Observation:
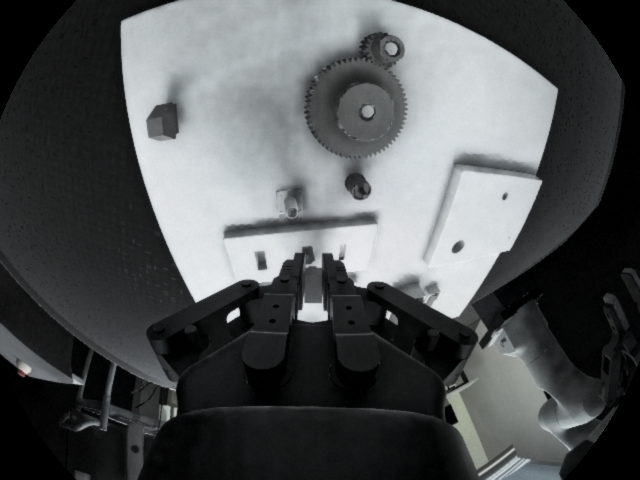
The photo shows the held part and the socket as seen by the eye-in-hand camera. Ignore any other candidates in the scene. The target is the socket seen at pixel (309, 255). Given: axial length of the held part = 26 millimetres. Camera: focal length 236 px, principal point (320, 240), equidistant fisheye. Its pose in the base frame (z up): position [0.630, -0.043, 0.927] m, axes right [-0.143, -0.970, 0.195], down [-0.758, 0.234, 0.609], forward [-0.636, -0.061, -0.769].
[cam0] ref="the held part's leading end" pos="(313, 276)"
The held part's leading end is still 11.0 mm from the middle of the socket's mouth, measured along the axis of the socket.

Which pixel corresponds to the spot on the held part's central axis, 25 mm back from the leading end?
(313, 288)
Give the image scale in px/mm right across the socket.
1.3
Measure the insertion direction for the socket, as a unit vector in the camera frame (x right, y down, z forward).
[-0.19, -0.61, 0.77]
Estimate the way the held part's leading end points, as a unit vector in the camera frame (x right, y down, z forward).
[-0.01, -0.19, 0.98]
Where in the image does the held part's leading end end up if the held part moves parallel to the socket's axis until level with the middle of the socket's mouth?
(311, 266)
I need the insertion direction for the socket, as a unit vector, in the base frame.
[0.00, 0.00, -1.00]
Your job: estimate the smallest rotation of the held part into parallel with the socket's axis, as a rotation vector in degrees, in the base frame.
[5, -28, 0]
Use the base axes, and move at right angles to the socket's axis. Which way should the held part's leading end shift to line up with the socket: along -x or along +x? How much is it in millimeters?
+x, 12.5 mm
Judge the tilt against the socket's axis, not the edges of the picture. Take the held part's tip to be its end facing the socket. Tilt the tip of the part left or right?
Left
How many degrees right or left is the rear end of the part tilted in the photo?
5° left.
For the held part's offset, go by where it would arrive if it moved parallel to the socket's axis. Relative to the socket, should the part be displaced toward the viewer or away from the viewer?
Toward the viewer
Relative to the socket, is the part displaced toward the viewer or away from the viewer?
Away from the viewer
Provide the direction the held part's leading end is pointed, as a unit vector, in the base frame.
[-0.48, -0.09, -0.88]
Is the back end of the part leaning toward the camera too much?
Yes
